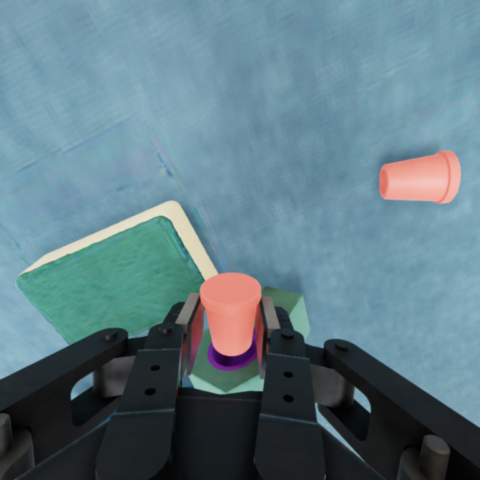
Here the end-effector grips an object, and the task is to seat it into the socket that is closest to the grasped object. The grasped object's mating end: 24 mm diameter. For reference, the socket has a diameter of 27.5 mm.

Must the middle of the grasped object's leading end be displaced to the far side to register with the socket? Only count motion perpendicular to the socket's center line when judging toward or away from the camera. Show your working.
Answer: Leading end at (232, 342), socket at (234, 346)
Gap along the axis ≈ 14.2 mm
Pushed straight in, it lands at (239, 361)
Its miss has a component of 15.5 px to the near side
Scale that way ≈ 1.32 px/mm
Offset = 15.5 / 1.32 = 11.7 mm
So: Yes
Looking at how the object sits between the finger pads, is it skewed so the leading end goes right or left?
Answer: Right
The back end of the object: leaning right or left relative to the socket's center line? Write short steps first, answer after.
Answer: Leading end at (232, 342)
30 mm back along its center line: (230, 293)
If it were straight, that would be at (215, 296)
The difference has a component of 15.5 px right
At about 2.09 px/mm, that's 15.5 / 2.09 = 7.4 mm
Its back end leans asin(7.4 / 30) = 14° that way, so its leading end points left
So: Right
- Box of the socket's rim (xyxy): [212, 329, 257, 366]
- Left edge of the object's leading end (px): (212, 346)
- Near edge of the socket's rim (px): (241, 363)
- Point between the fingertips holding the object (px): (229, 318)
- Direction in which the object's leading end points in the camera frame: [0.01, 0.92, 0.40]
